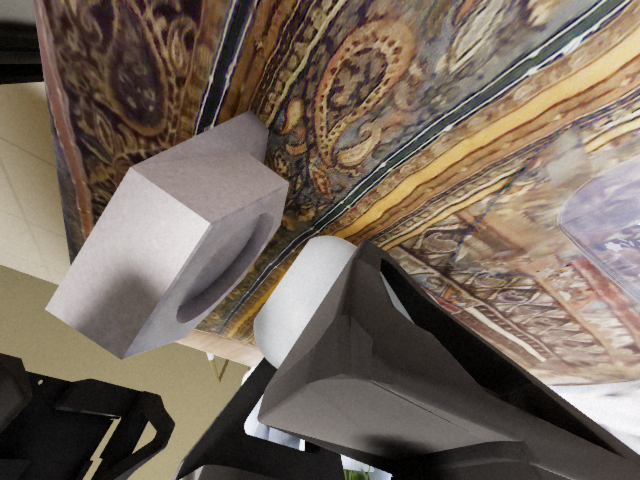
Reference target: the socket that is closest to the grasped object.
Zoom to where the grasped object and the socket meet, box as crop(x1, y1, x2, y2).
crop(120, 100, 430, 410)
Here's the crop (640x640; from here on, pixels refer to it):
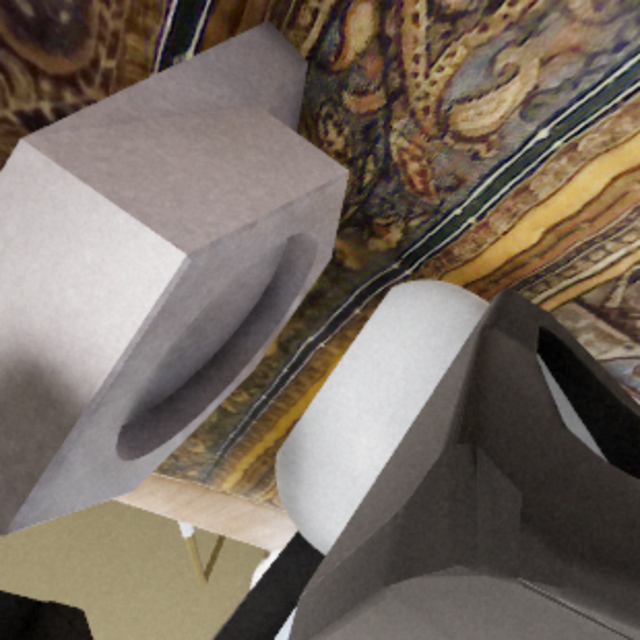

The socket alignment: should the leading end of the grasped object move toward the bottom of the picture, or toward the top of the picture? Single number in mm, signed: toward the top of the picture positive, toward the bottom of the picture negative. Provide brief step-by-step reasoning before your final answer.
Leading end at (338, 365), socket at (237, 339)
Gap along the axis ≈ 24.4 mm
Pushed straight in, it lands at (256, 308)
Its miss has a component of 36.6 px toward the top of the picture
Scale that way ≈ 4.24 px/mm
Offset = 36.6 / 4.24 = 8.6 mm
Final answer: -8.6

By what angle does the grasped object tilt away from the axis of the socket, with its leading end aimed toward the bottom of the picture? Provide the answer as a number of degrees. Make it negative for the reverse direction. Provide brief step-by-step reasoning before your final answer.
Leading end at (338, 365)
20 mm back along its center line: (404, 410)
If it were straight, that would be at (403, 411)
The difference has a component of 1.3 px toward the top of the picture
At about 4.15 px/mm, that's 1.3 / 4.15 = 0.3 mm
Its rear end leans asin(0.3 / 20) = 1° that way, so its leading end points toward the bottom of the picture
Final answer: 1
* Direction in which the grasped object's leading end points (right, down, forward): [-0.82, -0.57, -0.04]
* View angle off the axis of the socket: 76°
